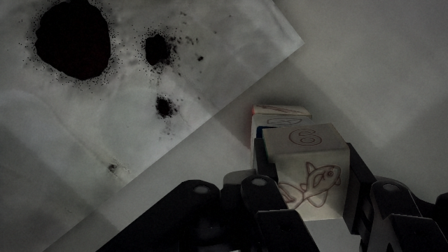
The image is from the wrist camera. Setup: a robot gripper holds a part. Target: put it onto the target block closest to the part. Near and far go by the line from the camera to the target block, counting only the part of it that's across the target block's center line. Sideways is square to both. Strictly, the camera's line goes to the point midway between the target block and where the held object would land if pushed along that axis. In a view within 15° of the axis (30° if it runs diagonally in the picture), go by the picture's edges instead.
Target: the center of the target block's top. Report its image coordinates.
[287, 158]

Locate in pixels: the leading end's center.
[297, 156]

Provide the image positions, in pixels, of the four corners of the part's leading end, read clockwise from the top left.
[261, 128], [330, 122], [331, 183], [265, 188]

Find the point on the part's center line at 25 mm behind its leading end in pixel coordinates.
[307, 182]

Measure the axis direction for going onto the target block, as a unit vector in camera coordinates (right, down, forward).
[0.02, -0.22, 0.98]

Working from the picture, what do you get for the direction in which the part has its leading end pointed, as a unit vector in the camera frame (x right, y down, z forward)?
[0.01, -0.33, 0.94]

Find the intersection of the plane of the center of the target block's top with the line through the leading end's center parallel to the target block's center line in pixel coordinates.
[296, 155]

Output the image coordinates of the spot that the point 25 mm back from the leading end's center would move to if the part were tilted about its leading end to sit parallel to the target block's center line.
[307, 175]

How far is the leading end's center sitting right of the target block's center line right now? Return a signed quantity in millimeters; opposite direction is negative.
4.4

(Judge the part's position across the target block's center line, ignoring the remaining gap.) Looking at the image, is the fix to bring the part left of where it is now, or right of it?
The fix is to bring it left.

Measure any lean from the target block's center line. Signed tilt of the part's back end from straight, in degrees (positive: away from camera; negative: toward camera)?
+6°

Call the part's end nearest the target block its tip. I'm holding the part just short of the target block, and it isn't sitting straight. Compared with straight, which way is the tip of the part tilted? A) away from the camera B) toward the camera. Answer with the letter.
B

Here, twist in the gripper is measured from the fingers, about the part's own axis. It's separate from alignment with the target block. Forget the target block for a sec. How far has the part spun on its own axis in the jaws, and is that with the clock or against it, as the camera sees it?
8 degrees against the clock

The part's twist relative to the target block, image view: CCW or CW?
CCW
